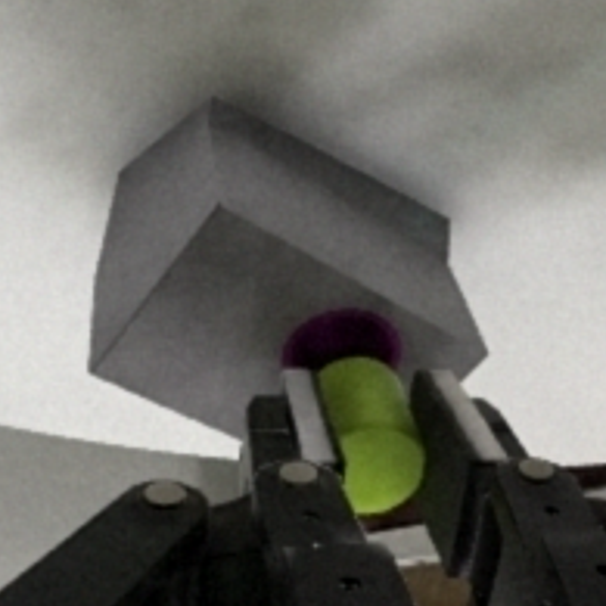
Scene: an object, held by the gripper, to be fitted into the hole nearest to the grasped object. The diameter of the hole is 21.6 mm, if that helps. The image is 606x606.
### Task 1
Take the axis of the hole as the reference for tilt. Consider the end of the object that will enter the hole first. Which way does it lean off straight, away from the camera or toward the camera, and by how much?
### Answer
Away from the camera, 11°

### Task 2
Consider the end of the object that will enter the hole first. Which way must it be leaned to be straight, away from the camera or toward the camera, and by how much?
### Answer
Toward the camera, 11°

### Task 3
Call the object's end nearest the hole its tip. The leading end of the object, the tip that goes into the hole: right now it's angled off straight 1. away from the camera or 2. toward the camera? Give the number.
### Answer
1

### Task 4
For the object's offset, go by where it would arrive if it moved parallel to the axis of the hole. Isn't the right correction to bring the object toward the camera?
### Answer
Yes

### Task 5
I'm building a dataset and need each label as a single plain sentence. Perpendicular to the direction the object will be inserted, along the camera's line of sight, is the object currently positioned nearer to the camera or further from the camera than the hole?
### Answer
It is positioned further from the camera.

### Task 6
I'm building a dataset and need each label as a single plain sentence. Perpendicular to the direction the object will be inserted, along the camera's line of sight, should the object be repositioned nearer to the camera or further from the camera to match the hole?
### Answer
It should be repositioned nearer to the camera.
